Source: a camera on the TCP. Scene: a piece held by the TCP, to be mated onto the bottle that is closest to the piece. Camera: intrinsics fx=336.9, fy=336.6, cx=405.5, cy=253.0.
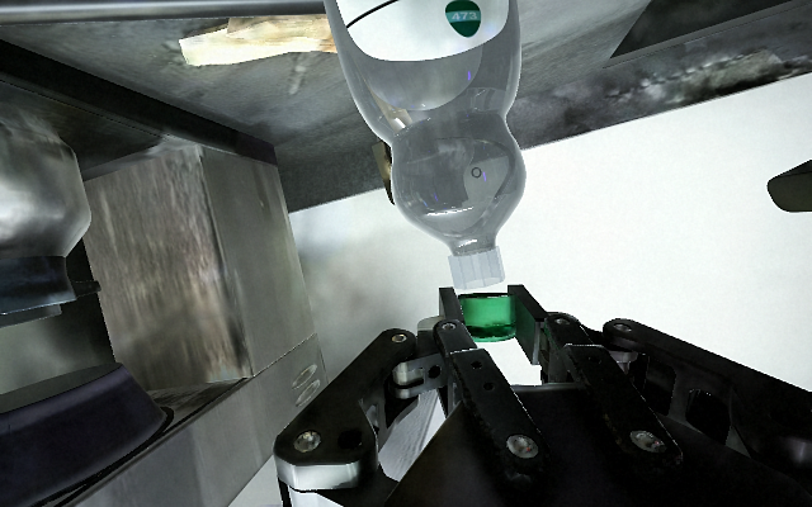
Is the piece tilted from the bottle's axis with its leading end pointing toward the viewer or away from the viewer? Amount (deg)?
Away, 7°

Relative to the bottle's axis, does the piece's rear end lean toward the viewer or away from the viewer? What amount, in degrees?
Toward, 7°

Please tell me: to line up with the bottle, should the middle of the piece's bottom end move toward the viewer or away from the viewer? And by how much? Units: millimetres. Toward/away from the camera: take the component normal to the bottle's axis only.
Can't tell exactly from this view: probably between 7.0 mm toward and 8.0 mm away. I'd look again from closer, or from another side.

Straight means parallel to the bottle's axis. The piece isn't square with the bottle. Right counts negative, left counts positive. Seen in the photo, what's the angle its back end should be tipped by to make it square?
-8°

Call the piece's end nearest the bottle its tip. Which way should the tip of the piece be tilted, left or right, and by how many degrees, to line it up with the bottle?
Left, 8 degrees
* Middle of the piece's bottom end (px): (481, 294)
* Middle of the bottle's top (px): (480, 283)
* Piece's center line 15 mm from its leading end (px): (483, 325)
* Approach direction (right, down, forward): [-0.22, -0.98, -0.05]
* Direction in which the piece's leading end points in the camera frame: [-0.06, -1.00, 0.05]
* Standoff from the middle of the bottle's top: 5.5 mm
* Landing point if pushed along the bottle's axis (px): (479, 283)
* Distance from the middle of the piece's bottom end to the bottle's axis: 1.5 mm
